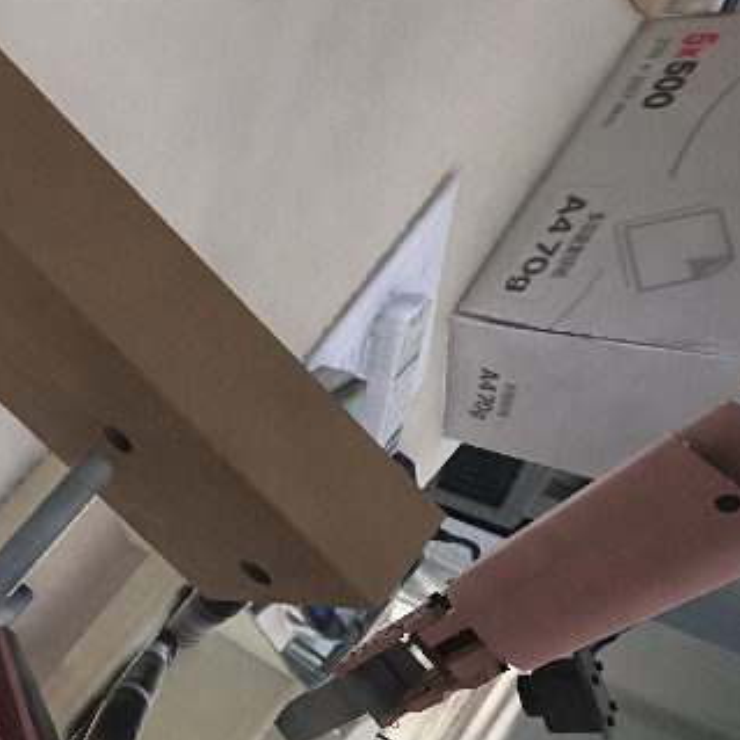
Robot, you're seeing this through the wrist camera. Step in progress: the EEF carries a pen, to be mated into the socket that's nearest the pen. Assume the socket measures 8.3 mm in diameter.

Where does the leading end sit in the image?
(101, 460)

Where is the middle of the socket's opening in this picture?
(117, 439)

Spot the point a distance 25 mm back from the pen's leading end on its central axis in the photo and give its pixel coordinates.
(24, 547)

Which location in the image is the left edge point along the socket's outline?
(103, 426)

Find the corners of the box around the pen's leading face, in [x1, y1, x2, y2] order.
[87, 447, 115, 473]

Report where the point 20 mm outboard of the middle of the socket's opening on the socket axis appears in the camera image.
(58, 506)

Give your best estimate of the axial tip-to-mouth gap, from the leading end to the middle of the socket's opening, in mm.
6.2 mm

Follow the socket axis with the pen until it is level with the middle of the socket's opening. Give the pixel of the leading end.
(119, 440)

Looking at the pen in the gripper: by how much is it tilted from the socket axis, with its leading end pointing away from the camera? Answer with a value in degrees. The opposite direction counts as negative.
-5

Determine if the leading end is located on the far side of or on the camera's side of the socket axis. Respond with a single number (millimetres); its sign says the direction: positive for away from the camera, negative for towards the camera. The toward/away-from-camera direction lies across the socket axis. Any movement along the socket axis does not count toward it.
-0.3

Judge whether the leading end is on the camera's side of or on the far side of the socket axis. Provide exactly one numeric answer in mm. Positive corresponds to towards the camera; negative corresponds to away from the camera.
+0.3

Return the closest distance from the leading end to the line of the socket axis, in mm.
0.5 mm

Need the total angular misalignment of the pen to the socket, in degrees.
5 degrees
